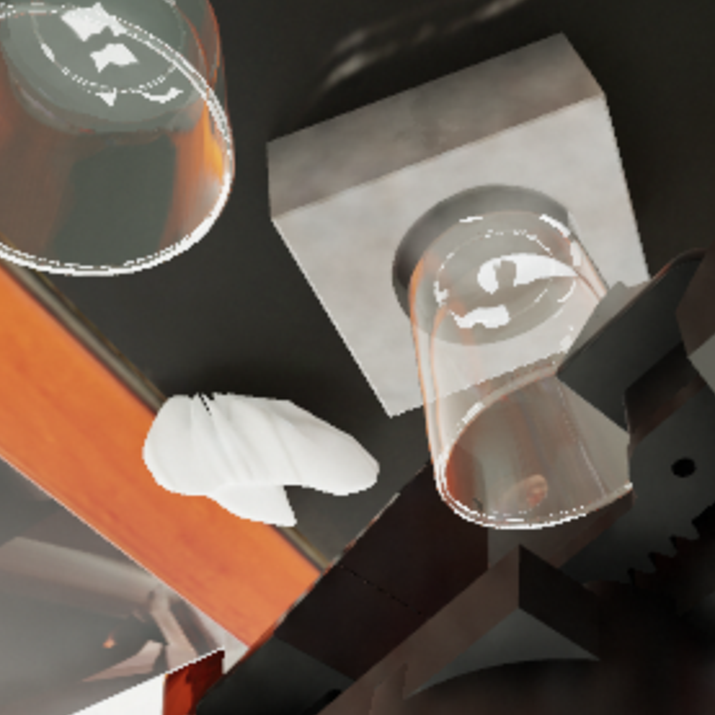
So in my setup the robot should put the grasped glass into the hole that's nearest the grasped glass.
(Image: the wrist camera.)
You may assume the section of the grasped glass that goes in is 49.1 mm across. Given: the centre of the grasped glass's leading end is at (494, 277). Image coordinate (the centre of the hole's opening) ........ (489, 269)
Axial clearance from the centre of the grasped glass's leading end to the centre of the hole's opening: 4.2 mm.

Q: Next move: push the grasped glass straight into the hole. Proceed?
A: Not yet. Tilt the grasped glass's tail end 5° nearer to the camera, pivoting on its leading end. Then push it straight in.
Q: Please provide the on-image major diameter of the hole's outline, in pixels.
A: 195
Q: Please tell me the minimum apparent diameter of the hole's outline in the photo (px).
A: 155
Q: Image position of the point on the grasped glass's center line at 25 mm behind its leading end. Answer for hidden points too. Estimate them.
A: (521, 345)
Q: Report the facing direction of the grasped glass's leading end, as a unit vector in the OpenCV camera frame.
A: [-0.31, -0.67, 0.67]
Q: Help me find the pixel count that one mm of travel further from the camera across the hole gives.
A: 3.0
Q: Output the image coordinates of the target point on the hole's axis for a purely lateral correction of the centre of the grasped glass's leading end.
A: (492, 279)
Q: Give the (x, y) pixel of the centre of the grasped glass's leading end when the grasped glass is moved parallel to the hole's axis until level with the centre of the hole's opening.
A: (490, 268)
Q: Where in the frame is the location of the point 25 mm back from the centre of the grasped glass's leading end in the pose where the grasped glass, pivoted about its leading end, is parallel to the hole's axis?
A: (516, 339)
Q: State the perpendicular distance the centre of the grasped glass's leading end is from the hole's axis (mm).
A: 0.6
